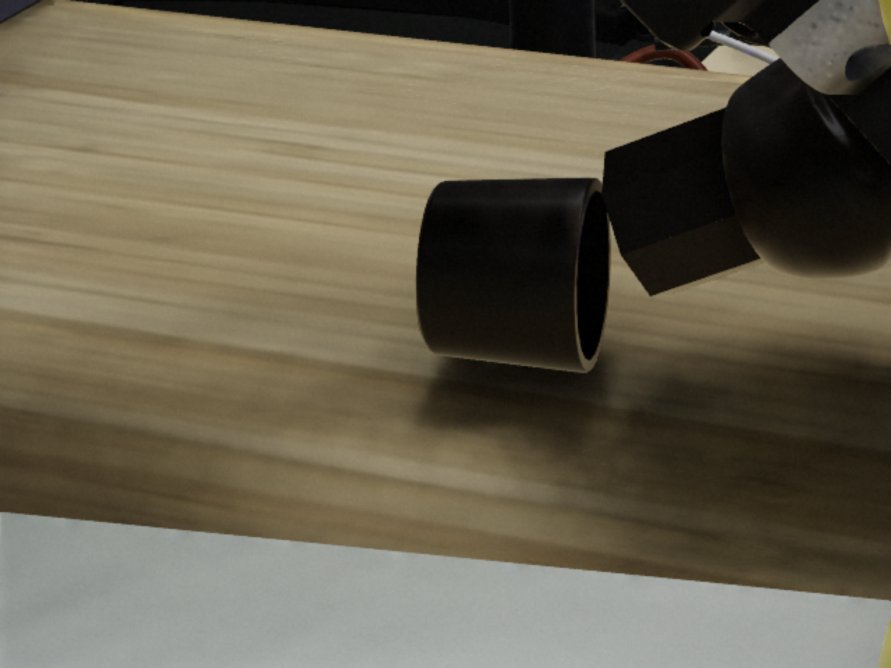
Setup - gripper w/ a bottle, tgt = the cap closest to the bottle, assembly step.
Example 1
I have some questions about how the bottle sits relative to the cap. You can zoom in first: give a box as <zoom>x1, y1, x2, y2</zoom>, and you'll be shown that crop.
<zoom>361, 0, 891, 530</zoom>
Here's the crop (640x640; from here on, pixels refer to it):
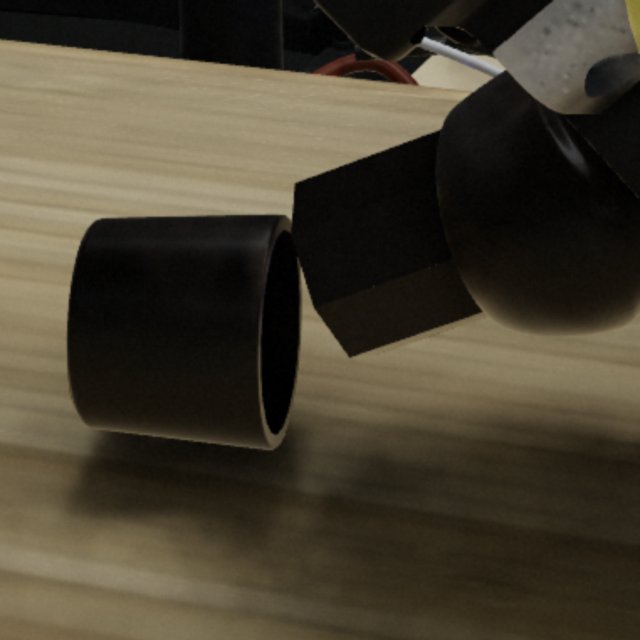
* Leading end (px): (335, 269)
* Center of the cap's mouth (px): (280, 332)
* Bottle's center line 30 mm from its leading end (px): (540, 196)
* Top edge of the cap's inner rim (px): (285, 229)
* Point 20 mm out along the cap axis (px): (429, 340)
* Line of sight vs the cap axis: 79.4 degrees
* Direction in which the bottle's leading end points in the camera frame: [-0.86, 0.30, 0.41]
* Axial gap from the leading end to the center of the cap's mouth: 7 mm
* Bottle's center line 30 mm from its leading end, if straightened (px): (561, 280)
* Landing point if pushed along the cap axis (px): (284, 267)
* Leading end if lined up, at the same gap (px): (332, 335)
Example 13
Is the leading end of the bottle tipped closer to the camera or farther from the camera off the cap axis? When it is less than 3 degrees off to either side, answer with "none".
Farther
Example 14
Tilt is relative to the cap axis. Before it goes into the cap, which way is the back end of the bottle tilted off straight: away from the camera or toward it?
The back end is tilted 12.0° toward the camera.
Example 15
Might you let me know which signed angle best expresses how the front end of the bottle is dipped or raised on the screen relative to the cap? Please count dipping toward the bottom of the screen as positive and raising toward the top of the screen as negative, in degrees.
+20.7°
